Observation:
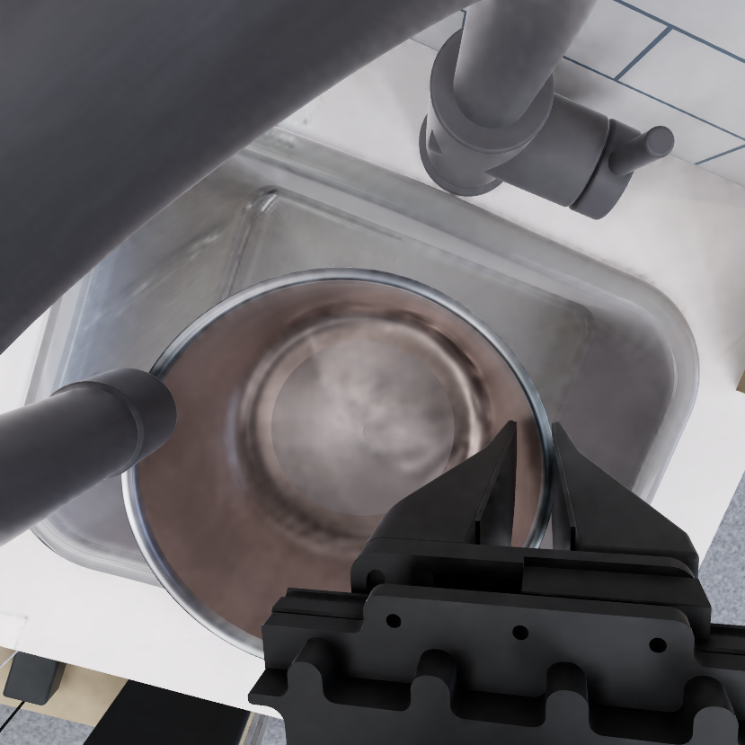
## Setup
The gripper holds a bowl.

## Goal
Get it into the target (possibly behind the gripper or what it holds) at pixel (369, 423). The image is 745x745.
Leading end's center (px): (364,429)
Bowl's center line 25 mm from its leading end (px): (356,452)
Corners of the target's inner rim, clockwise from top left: (140,100), (706,327), (550,679), (15,525)
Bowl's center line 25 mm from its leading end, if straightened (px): (357,452)
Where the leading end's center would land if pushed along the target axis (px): (366,423)
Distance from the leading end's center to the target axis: 1.0 mm
